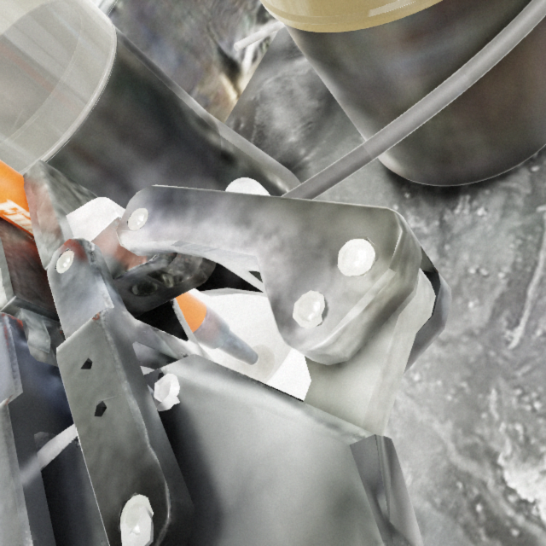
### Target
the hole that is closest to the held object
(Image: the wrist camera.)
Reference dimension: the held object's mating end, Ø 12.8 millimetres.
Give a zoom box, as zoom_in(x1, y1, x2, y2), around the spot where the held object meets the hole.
zoom_in(150, 280, 300, 430)
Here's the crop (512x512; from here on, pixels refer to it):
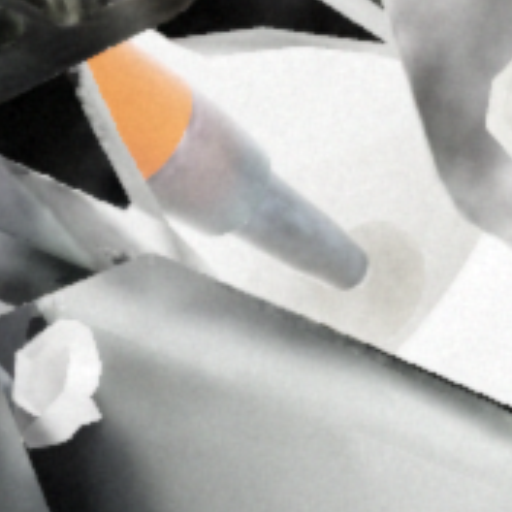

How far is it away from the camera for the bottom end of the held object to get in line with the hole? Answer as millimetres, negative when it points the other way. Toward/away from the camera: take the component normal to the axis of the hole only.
-0.2

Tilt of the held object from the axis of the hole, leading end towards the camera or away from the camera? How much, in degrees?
towards, 11°

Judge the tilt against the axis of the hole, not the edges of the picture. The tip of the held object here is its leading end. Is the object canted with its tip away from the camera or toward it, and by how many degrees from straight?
Tip toward the camera, 11°

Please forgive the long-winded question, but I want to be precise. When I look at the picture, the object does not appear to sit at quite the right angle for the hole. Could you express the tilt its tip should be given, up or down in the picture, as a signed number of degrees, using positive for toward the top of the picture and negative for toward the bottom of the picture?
+4°

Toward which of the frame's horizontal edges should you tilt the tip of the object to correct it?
Toward the top edge

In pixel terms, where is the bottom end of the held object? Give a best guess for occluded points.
[362, 277]

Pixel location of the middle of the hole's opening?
[369, 282]

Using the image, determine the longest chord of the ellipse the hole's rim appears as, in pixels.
130 px

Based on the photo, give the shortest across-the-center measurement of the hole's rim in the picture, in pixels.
105 px

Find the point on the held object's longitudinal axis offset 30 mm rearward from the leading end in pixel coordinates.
[183, 157]

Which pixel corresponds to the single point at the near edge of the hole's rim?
[416, 307]

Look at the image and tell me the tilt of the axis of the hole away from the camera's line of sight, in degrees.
35°

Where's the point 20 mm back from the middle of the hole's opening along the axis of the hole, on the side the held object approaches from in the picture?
[270, 230]

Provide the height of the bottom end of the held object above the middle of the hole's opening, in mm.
1.2 mm

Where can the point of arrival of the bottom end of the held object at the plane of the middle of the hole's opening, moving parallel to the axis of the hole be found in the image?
[368, 280]

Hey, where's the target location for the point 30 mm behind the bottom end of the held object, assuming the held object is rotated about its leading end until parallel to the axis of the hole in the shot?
[207, 195]

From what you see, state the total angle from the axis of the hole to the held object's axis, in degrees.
12°
